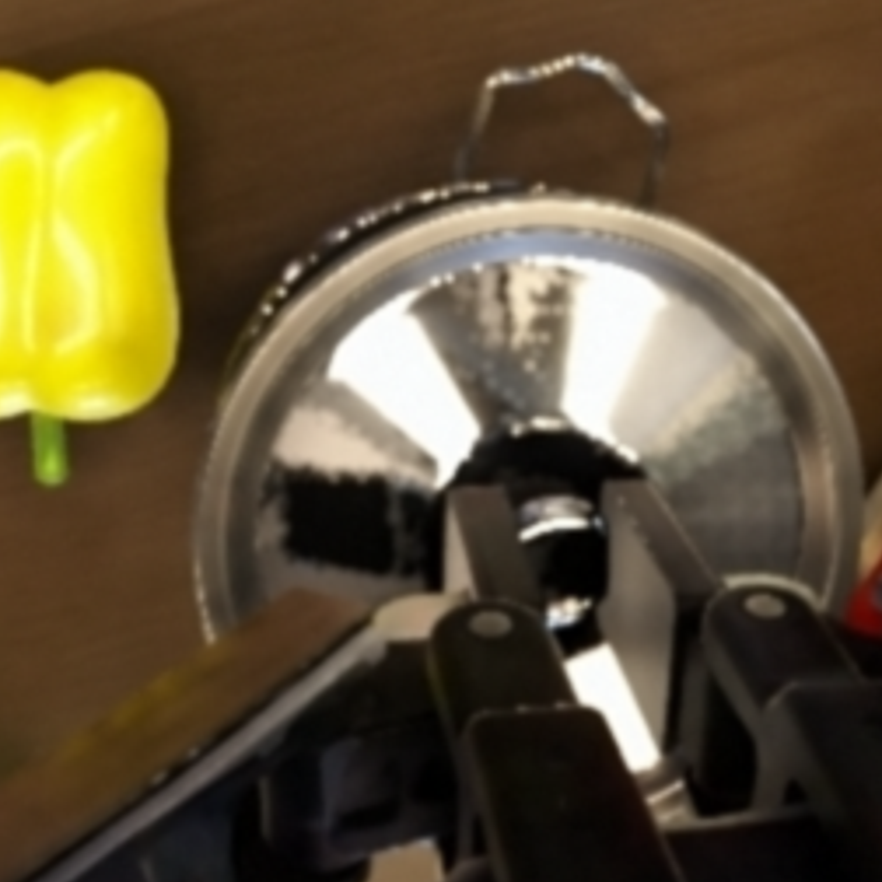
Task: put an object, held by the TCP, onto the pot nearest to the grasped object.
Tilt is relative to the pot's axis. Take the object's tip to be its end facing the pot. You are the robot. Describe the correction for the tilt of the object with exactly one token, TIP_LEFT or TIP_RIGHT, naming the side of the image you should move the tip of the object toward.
TIP_LEFT
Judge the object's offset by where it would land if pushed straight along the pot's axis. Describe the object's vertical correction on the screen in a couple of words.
Move it down
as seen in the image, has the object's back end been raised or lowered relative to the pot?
it's been raised.
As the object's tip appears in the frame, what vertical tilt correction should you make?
Tip tilted up
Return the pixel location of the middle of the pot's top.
(491, 462)
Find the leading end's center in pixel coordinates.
(539, 541)
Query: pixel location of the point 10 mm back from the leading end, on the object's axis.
(552, 559)
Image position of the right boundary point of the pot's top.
(747, 443)
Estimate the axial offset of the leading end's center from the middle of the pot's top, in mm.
43.9
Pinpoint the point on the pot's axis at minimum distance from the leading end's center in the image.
(568, 574)
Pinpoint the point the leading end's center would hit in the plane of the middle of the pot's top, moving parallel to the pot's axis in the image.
(465, 433)
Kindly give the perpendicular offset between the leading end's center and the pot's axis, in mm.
7.5
